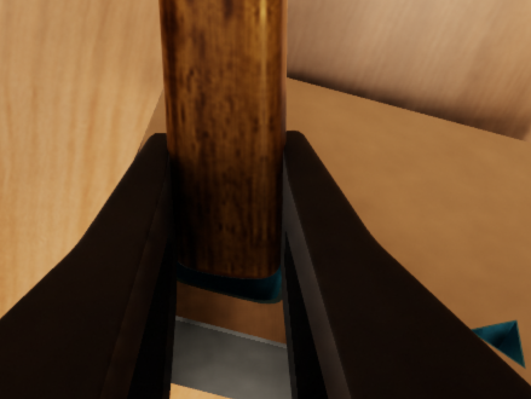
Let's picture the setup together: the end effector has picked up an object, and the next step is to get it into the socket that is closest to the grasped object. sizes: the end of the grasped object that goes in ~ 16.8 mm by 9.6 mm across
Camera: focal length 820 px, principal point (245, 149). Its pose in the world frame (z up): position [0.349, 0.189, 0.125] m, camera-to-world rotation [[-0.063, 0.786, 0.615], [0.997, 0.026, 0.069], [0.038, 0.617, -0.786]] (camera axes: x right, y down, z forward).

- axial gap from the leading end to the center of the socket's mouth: 2.7 mm
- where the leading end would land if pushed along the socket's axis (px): (226, 274)
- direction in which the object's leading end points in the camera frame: [0.01, 0.78, 0.62]

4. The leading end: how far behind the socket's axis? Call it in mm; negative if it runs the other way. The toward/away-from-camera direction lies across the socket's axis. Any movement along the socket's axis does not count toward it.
-1.7

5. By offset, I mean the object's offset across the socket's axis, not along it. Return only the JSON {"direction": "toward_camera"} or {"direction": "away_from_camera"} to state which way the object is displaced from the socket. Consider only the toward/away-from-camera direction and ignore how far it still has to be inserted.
{"direction": "toward_camera"}

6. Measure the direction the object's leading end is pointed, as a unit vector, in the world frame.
[1.00, 0.07, 0.00]
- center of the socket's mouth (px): (226, 266)

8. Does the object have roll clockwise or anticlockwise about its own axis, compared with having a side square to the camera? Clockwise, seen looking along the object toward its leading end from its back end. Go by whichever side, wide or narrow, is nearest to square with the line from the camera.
clockwise

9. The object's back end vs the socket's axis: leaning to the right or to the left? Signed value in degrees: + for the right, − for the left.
-13

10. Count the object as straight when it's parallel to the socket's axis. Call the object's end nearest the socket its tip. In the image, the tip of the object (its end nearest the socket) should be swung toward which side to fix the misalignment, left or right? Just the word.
left
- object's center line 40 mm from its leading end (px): (224, 45)

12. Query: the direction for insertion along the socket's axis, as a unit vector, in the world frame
[0.99, -0.16, 0.00]
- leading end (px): (230, 263)

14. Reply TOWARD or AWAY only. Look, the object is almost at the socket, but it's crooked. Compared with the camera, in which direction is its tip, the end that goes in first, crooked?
AWAY

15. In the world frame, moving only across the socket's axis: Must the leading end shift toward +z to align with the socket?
no

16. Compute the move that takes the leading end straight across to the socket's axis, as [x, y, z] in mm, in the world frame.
[0.0, 0.1, -1.8]

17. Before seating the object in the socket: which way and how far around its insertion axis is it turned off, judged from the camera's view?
clockwise 3°

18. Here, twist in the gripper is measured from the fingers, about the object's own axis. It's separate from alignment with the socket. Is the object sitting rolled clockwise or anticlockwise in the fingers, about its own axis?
clockwise
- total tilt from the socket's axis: 13 degrees
